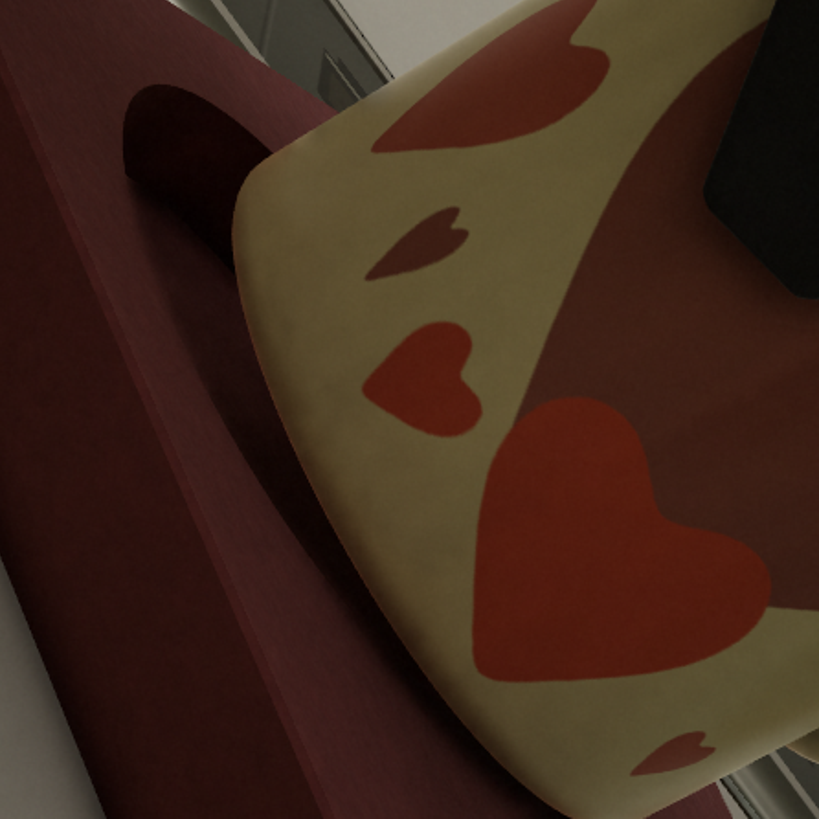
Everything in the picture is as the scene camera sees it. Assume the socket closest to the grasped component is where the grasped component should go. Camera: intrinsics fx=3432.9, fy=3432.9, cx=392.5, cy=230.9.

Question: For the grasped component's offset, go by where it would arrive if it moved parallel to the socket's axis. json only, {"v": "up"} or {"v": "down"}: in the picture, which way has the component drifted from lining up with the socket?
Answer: {"v": "down"}
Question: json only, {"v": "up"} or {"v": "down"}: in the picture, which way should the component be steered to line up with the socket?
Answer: {"v": "up"}
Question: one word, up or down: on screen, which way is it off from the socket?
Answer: down
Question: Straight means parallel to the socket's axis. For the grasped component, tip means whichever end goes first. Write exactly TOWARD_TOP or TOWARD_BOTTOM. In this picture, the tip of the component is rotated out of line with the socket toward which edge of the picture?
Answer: TOWARD_TOP
